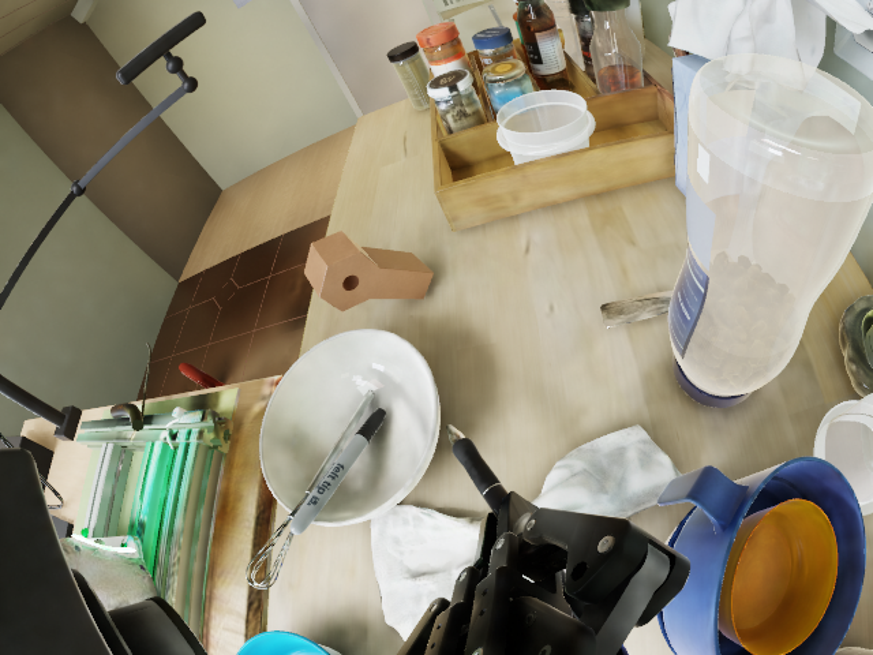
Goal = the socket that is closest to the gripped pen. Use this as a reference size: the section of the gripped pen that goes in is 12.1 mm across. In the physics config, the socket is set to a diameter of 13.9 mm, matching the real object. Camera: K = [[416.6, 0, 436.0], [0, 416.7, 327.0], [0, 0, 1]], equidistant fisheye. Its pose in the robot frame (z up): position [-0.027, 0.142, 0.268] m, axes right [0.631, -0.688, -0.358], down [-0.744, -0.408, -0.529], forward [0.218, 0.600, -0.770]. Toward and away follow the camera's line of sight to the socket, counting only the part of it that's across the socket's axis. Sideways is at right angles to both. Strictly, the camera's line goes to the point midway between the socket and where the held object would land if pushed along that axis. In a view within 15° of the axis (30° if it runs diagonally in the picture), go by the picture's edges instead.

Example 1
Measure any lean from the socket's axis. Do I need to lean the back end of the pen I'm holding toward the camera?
No.

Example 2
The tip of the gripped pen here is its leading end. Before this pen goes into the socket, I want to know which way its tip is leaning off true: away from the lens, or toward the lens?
Away from the lens

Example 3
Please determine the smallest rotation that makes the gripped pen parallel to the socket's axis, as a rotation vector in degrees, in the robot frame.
[5, -1, 4]

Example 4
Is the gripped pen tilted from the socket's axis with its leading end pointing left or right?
Right

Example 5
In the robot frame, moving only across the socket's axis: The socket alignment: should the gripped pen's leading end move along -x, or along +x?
+x

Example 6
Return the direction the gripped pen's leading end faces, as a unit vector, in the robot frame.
[0.28, 0.96, -0.08]

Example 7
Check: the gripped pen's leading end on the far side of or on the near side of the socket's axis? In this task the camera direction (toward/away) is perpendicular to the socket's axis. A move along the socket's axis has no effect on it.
Far side

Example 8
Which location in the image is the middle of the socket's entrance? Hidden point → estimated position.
[350, 282]

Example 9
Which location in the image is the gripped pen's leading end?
[448, 425]

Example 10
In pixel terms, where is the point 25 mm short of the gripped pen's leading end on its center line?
[470, 459]

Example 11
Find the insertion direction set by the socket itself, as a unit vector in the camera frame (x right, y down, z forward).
[-0.53, -0.57, 0.63]

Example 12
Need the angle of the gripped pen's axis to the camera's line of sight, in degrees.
58

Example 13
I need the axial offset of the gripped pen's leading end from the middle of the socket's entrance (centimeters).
14.67

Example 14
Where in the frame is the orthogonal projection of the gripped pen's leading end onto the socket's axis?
[457, 416]

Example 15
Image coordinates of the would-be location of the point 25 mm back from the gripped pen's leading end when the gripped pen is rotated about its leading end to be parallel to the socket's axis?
[474, 458]

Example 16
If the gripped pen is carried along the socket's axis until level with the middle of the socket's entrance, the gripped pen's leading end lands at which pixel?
[345, 290]
